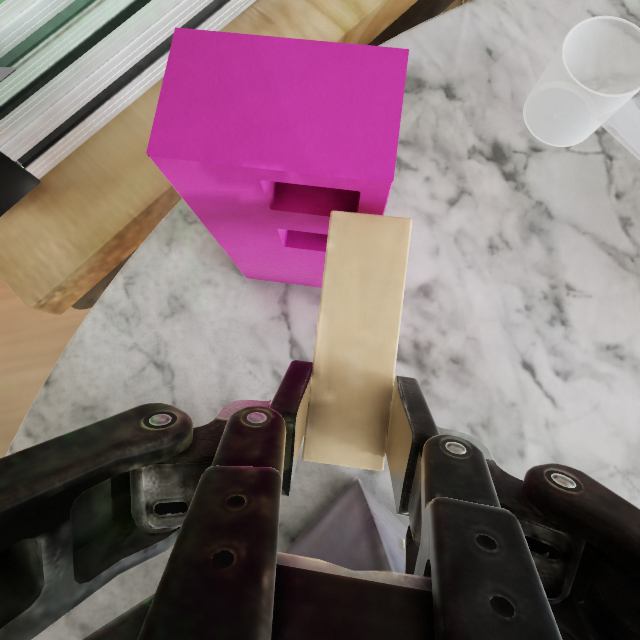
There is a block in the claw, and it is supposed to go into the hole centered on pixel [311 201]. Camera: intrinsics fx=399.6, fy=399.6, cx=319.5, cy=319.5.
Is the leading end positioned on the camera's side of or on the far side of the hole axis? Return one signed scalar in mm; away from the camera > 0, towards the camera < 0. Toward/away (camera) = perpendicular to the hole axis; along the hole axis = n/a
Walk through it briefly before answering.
Leading end at [370, 220], hole at [311, 201]
Gap along the axis ≈ 3.5 mm
Pushed straight in, it lands at [371, 209]
Its miss has a component of 0.2 px away from the camera
Scale that way ≈ 1.42 px/mm
Offset = 0.2 / 1.42 = 0.1 mm
So: +0.1
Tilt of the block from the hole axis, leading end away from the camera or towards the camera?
towards
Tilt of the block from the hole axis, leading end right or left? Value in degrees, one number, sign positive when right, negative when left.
-1
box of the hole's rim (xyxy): [259, 179, 360, 219]
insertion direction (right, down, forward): [0.14, -0.98, 0.16]
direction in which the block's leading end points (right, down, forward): [0.12, -0.99, 0.01]
